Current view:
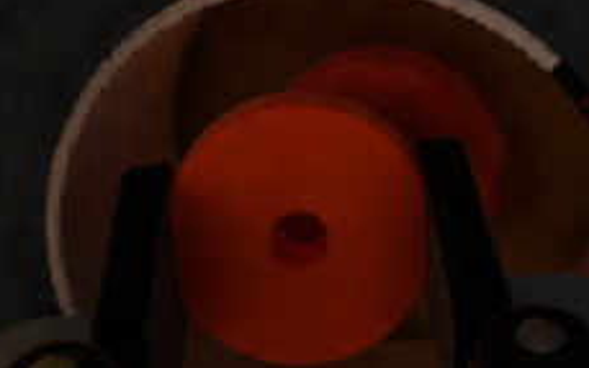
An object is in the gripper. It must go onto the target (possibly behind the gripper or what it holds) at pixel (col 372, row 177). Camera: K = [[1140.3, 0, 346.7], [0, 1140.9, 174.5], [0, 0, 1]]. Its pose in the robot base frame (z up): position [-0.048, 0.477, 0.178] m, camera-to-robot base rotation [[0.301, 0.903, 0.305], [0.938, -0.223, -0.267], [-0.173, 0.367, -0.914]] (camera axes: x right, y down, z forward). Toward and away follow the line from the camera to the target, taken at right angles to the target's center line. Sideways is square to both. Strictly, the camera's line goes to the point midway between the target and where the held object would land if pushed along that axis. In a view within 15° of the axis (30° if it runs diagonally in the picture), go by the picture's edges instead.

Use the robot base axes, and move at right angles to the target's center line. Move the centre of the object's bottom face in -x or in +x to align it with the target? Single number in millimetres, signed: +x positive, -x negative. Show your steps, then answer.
Move right ≈ 6.9 mm, along [0.66, 0.75, 0.00]
Move away from the camera ≈ -2.8 mm, along [0.75, -0.66, 0.00]
x: 6.9 × 0.66 + -2.8 × 0.75 = 2.5 mm
Answer: 2.5

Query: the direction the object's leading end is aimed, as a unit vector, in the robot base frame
[0.04, -0.23, -0.97]

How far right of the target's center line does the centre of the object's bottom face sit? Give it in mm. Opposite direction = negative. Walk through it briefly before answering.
Leading end at (301, 217), target at (372, 177)
Gap along the axis ≈ 16.4 mm
Pushed straight on, it lands at (323, 173)
Its miss has a component of 45.8 px left
Scale that way ≈ 6.62 px/mm
Offset = 45.8 / 6.62 = 6.9 mm
Answer: -6.9

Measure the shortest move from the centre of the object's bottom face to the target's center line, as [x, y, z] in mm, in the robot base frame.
[2.4, 7.1, 0.0]

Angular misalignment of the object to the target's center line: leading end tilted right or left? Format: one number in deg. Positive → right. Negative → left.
-8

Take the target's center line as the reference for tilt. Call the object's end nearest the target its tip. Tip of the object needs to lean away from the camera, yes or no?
No
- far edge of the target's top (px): (326, 273)
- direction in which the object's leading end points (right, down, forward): [-0.03, -0.27, 0.96]
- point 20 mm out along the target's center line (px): (349, 232)
